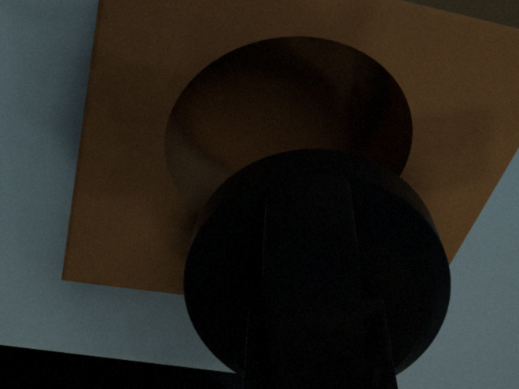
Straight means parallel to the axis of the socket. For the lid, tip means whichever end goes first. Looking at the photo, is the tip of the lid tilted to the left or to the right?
To the right.
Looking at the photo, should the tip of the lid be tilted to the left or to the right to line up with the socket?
To the left.
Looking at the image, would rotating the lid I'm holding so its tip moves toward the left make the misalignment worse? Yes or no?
No
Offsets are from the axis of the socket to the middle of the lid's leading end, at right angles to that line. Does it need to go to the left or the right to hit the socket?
left
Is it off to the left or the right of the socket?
right
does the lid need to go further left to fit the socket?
yes
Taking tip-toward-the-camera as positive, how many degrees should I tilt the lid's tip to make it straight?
12 degrees
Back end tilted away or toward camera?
toward
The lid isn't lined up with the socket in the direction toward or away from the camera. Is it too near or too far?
Too far
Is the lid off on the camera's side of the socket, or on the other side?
the other side
